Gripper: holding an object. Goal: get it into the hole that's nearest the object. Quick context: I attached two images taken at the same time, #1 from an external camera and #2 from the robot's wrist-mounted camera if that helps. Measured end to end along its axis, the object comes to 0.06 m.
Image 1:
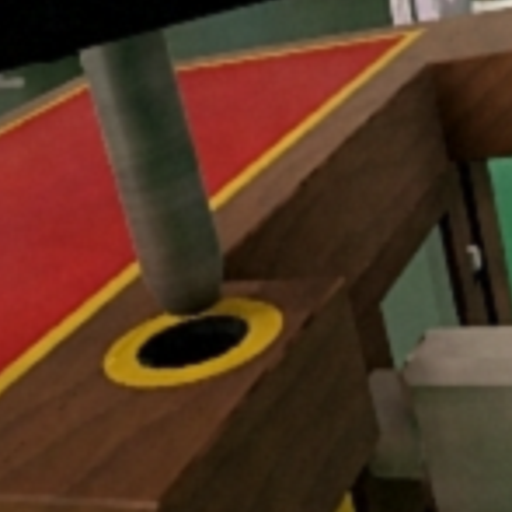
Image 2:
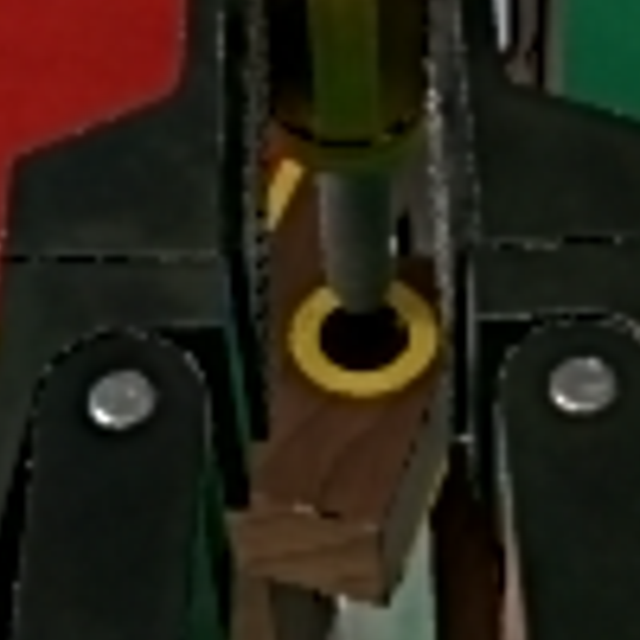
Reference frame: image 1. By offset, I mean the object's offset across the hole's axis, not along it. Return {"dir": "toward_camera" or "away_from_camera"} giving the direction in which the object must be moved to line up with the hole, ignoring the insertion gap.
{"dir": "toward_camera"}
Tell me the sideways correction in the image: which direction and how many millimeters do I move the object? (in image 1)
Left, 0.7 mm
